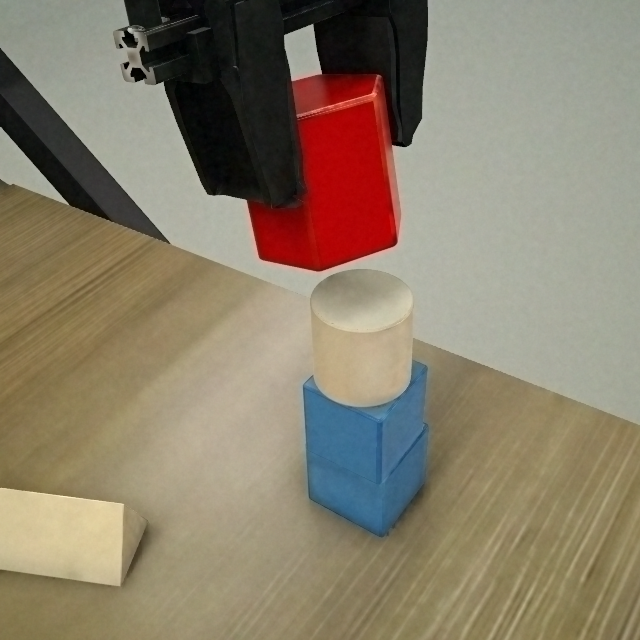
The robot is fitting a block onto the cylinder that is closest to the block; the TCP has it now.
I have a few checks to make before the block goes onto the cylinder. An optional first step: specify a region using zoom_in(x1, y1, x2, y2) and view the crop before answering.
zoom_in(180, 0, 520, 340)
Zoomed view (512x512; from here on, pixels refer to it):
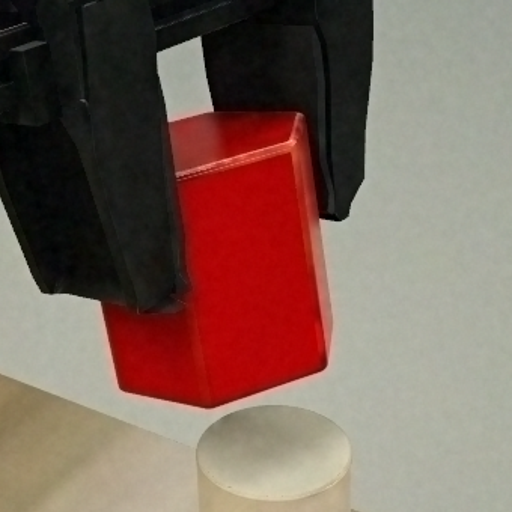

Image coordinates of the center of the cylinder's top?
(274, 448)

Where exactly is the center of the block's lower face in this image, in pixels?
(228, 359)

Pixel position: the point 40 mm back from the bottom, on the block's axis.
(190, 140)

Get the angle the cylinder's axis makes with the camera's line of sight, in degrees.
53°

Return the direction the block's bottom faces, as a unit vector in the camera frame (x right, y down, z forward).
[0.16, 0.87, 0.46]

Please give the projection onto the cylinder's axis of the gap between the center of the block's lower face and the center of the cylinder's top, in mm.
15.8 mm

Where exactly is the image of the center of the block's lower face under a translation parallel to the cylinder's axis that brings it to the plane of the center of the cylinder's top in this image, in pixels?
(230, 429)

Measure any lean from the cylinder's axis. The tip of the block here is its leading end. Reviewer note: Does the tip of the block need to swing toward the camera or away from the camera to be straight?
The tip needs to swing 11° away from the camera.

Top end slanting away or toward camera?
away

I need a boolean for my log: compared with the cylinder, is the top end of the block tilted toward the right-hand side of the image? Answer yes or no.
no

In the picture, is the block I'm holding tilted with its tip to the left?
No

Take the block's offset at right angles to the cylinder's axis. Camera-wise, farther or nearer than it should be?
Farther

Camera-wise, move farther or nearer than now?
Nearer
